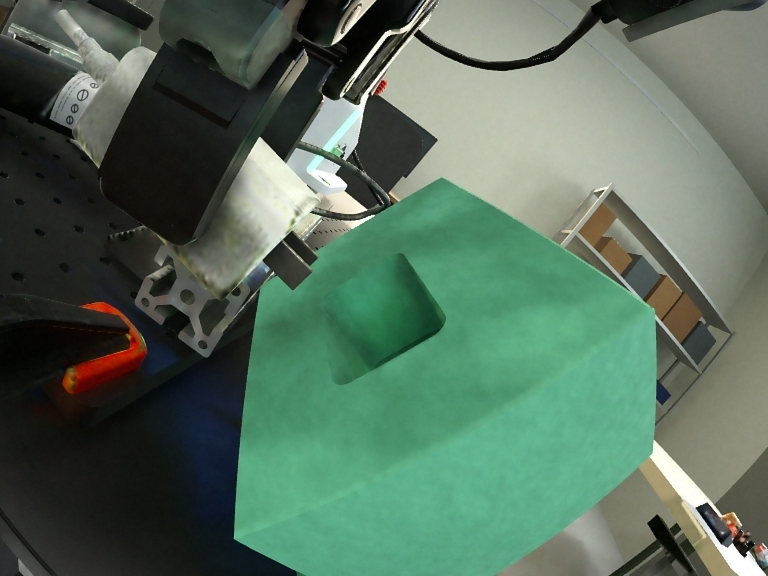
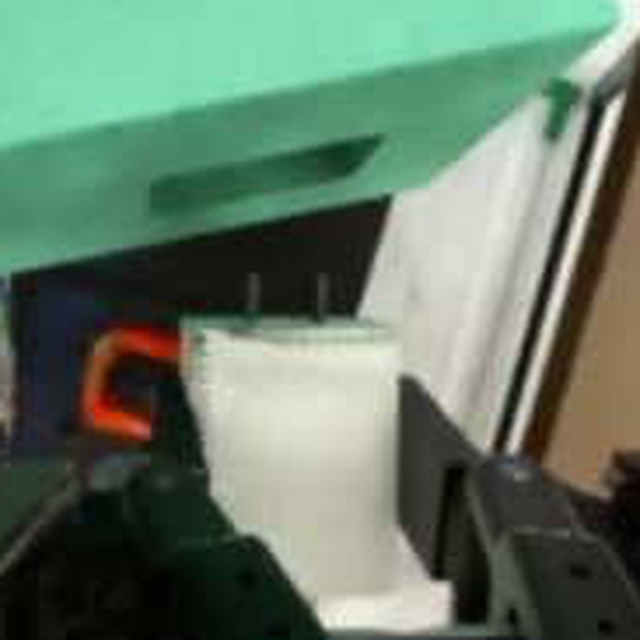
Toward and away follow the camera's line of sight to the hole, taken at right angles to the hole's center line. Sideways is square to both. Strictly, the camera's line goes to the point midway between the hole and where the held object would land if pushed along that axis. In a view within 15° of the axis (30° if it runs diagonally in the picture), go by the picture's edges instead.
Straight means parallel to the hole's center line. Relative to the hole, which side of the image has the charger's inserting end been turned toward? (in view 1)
Right

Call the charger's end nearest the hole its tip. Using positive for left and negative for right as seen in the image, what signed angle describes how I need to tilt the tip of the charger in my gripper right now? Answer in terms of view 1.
10°

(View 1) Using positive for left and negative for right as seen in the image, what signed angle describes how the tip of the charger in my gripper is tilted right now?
-10°

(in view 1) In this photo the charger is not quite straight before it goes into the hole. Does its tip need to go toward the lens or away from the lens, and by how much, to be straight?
Away from the lens, 14°

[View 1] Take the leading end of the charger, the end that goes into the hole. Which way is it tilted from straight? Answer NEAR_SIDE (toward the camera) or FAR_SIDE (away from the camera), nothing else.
NEAR_SIDE

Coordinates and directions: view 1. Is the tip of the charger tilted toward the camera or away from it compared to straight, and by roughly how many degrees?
Toward the camera, 14°

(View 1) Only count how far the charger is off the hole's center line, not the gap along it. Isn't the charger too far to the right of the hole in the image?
No

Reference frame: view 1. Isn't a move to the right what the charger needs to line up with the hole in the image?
Yes
